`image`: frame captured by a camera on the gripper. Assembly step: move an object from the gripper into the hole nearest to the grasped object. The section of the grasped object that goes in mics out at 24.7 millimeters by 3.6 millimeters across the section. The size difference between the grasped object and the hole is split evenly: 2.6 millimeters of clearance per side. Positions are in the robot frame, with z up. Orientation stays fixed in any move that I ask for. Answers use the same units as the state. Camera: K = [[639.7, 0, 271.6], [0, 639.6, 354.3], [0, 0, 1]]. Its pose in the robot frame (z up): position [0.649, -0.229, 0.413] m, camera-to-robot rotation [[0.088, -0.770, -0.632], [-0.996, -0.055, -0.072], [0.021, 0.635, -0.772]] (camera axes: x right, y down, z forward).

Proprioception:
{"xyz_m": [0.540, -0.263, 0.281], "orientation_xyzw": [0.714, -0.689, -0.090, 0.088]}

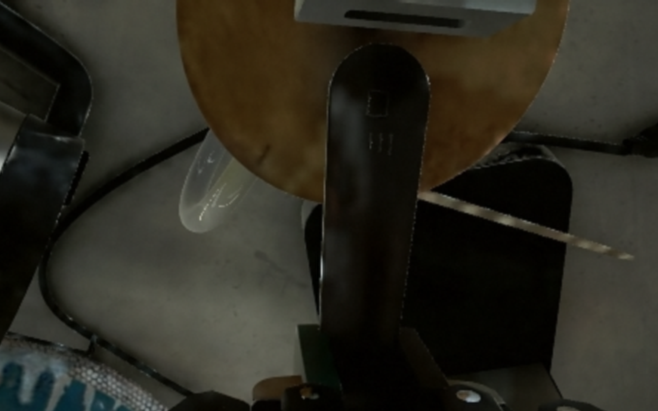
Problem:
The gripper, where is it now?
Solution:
[0.540, -0.263, 0.281]
